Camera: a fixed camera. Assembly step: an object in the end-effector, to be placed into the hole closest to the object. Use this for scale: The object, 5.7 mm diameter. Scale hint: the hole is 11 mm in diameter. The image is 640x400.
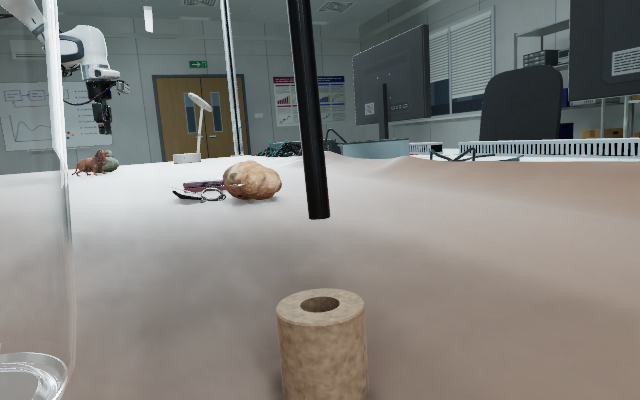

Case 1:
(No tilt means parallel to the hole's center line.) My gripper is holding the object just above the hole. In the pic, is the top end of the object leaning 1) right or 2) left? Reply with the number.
2
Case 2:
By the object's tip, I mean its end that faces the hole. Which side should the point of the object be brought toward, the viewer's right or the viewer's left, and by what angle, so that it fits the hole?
The viewer's left, 2°
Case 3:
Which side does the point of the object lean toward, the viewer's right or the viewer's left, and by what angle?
The viewer's right, 2°
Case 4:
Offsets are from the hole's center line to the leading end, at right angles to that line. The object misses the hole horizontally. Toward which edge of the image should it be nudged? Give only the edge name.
left
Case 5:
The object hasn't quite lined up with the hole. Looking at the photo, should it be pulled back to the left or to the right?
It should be pulled back to the left.
